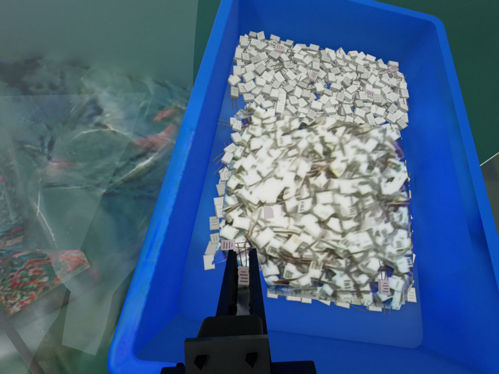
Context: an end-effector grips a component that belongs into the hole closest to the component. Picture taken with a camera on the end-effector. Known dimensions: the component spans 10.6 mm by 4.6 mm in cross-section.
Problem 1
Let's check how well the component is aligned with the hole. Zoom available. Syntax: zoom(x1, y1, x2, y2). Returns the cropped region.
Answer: zoom(200, 230, 300, 330)
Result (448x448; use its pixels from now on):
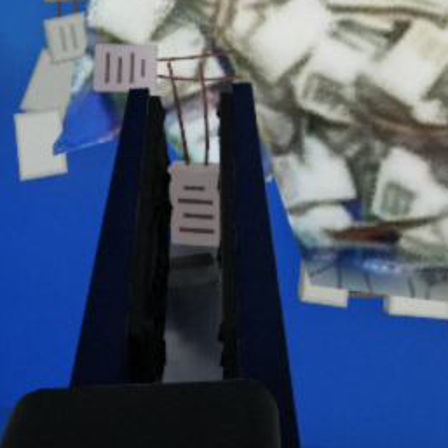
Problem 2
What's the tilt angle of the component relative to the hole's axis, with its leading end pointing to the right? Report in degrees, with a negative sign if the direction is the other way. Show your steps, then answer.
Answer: Leading end at (201, 240)
30 mm back along its center line: (191, 85)
If it were straight, that would be at (190, 78)
The difference has a component of 0.4 px to the right
At about 5.29 px/mm, that's 0.4 / 5.29 = 0.1 mm
Its rear end leans asin(0.1 / 30) = 0° that way
=> 0
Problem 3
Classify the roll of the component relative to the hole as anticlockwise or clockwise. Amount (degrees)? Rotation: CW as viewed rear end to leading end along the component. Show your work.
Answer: Across its leading end, its midline runs from (174, 238) to (228, 242)
Matched to the hole, that would run from (173, 244) to (228, 236)
So it's rolled about 23° clockwise
=> 23° clockwise
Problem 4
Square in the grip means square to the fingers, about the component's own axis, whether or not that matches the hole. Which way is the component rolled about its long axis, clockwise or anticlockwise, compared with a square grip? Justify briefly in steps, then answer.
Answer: Across its leading end, its midline runs from (174, 238) to (228, 242)
Square in the fingers, that would run from (173, 241) to (229, 239)
So it's rolled about 13° clockwise
=> Clockwise
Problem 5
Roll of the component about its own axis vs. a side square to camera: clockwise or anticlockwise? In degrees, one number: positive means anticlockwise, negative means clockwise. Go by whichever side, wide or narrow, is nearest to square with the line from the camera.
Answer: -17
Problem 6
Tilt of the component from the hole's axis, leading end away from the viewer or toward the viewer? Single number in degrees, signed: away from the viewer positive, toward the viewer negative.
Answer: 10
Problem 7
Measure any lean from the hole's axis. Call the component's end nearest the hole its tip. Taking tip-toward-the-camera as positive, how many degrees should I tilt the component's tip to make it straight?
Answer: 10 degrees
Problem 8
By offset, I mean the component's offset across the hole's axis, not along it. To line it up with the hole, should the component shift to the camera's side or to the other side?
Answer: the camera's side
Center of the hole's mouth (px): (179, 262)
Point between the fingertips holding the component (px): (194, 146)
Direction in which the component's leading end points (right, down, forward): [0.06, 1.00, 0.07]
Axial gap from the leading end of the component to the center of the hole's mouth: 3.1 mm
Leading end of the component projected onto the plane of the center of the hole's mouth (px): (202, 257)
